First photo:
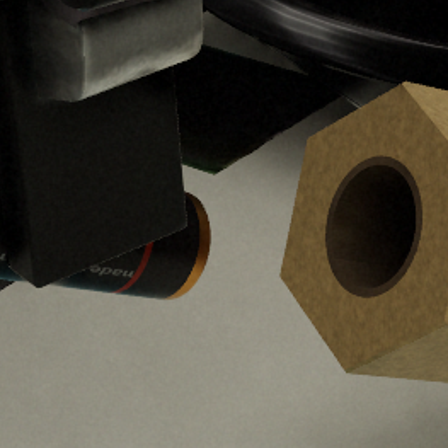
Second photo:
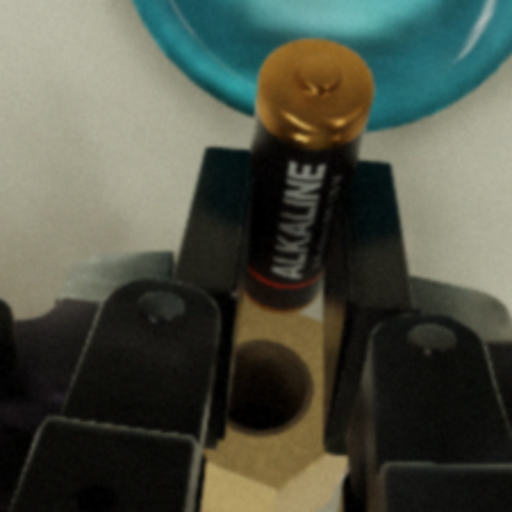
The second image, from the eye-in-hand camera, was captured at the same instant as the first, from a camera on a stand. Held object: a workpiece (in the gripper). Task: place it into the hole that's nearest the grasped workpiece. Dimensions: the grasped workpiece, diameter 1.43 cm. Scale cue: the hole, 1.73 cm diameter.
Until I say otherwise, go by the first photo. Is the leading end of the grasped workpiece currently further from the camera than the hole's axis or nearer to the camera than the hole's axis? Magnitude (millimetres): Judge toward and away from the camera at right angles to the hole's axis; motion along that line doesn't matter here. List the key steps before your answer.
The first photo: leading end at (180, 246), hole at (372, 226)
The second photo: leading end at (281, 277), hole at (260, 387)
Let g be the gap along the axis, d the offset away from the first photo's camera, and s the offset downward in the first photo
s ≈ 6.4 mm
In the first photo it looks 24.2 mm out along the axis: 0.74 g + 0.67 d - 0.01 s = 24.2
In the second photo it looks 0.5 mm across the axis (right is positive): 0.94 d - 0.34 s = 0.5
Solving: g = 30.2 mm, d = 2.8 mm
Final answer: further, 2.8 mm
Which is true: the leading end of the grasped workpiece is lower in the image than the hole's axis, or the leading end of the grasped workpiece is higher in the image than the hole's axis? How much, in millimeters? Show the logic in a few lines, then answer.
Leading end at (180, 246), hole at (372, 226)
Gap along the axis ≈ 30.1 mm
Pushed straight in, it lands at (352, 270)
Its miss has a component of 46.2 px toward the bottom of the picture
Scale that way ≈ 7.26 px/mm
Offset = 46.2 / 7.26 = 6.4 mm
Final answer: lower, 6.4 mm
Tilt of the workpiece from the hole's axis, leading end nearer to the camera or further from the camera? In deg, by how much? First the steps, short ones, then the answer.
If it were straight, the workpiece would be seen about 53° from end-on
It's seen about 53° from end-on
Its back end leans 53 - 53 = 0°
Final answer: 0 degrees
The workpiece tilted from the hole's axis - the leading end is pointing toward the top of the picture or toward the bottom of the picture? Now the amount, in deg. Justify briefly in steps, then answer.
Leading end at (180, 246)
10 mm back along its center line: (117, 236)
If it were straight, that would be at (117, 237)
The difference has a component of 0.8 px toward the top of the picture
At about 7.98 px/mm, that's 0.8 / 7.98 = 0.1 mm
Its back end leans asin(0.1 / 10) = 1° that way, so its leading end points toward the bottom of the picture
Final answer: down, 1 degree
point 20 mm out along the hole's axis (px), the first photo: (261, 208)
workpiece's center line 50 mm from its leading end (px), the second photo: (318, 71)
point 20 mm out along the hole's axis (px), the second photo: (268, 341)
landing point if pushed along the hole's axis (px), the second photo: (268, 354)
